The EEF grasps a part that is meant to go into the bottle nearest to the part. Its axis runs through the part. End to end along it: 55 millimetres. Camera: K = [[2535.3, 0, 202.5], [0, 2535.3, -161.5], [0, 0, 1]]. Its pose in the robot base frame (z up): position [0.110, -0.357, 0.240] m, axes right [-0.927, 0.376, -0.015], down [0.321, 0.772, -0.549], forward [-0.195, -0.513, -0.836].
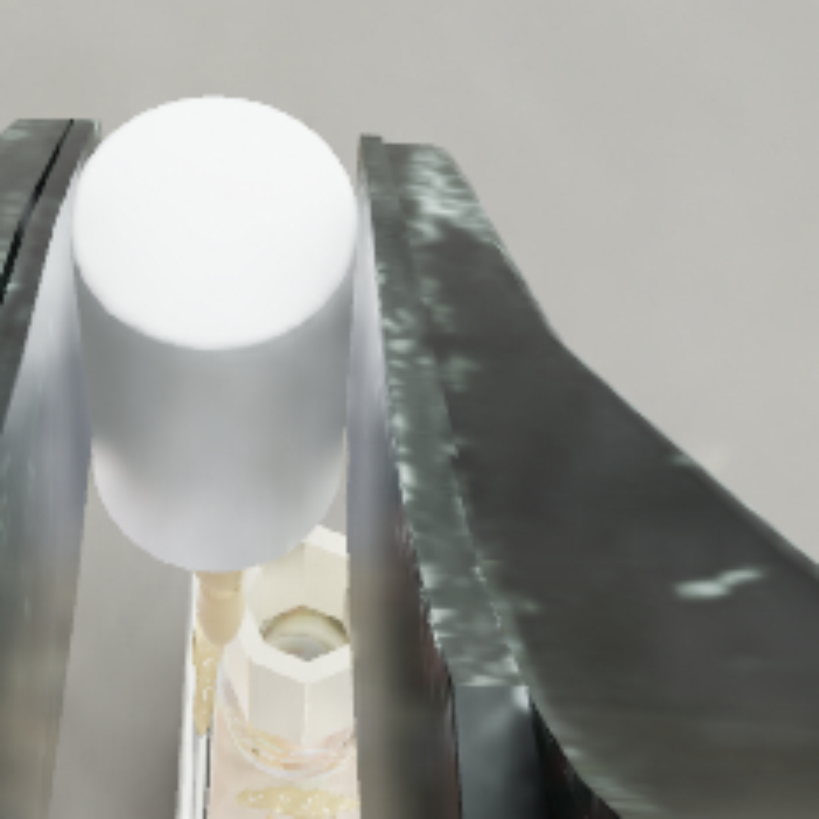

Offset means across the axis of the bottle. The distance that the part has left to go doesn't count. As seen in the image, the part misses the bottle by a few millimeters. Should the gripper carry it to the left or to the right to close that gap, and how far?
To the right, 6 mm

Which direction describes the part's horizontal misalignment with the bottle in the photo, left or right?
Left

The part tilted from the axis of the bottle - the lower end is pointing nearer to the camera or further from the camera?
Nearer

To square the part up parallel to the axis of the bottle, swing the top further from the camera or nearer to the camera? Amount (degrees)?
Nearer, 6 degrees

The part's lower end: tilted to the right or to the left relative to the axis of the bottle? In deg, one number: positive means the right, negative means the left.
0

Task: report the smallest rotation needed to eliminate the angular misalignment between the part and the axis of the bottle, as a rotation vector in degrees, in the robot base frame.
[-5, 2, 0]

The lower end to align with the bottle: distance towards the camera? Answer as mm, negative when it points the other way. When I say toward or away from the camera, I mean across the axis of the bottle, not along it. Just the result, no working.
-2

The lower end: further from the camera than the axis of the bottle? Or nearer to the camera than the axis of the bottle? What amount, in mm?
Nearer, 2 mm

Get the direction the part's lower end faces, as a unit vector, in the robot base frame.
[0.04, 0.09, -1.00]

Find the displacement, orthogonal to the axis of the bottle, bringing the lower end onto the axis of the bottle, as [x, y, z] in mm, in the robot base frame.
[-6.2, 0.2, 0.0]

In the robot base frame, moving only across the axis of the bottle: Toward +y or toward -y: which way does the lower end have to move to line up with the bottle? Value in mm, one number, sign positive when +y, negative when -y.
0
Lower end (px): (221, 627)
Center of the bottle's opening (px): (306, 601)
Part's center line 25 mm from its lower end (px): (218, 468)
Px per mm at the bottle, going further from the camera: 14.5
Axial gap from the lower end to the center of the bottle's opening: 1 mm
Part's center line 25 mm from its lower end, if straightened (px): (217, 507)
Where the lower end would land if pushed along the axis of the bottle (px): (221, 633)
